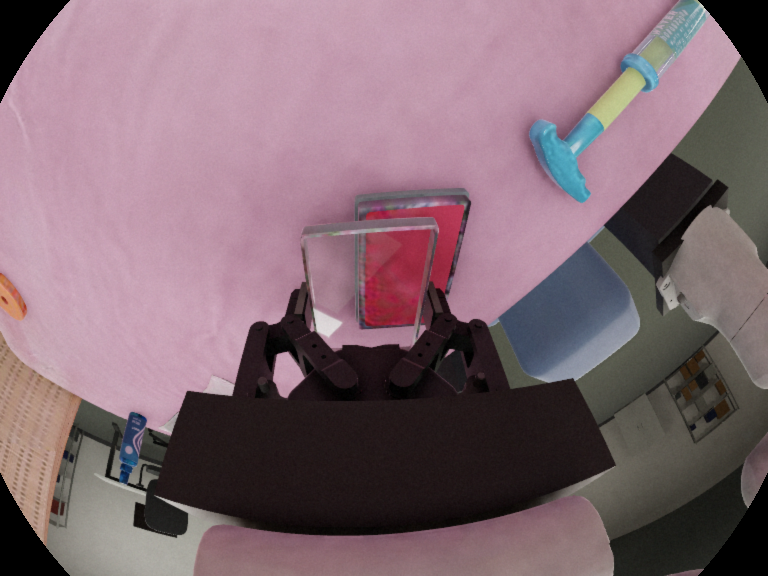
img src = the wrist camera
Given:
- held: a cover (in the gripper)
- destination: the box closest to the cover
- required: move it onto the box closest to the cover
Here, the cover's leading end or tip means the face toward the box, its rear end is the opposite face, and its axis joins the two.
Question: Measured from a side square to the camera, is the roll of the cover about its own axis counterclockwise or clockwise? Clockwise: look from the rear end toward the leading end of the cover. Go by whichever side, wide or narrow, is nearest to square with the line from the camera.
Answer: clockwise
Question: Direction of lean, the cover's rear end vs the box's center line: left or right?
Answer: left
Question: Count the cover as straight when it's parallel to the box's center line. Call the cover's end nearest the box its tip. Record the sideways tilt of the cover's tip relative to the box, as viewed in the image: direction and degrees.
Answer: Right, 3°
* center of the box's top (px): (408, 275)
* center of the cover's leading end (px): (366, 296)
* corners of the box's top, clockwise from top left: (356, 202), (472, 202), (441, 324), (358, 330)
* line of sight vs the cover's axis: 44 degrees
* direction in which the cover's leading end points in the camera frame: [-0.07, -0.68, 0.73]
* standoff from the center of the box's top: 15.6 mm
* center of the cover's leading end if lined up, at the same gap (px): (412, 289)
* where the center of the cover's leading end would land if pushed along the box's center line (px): (365, 281)
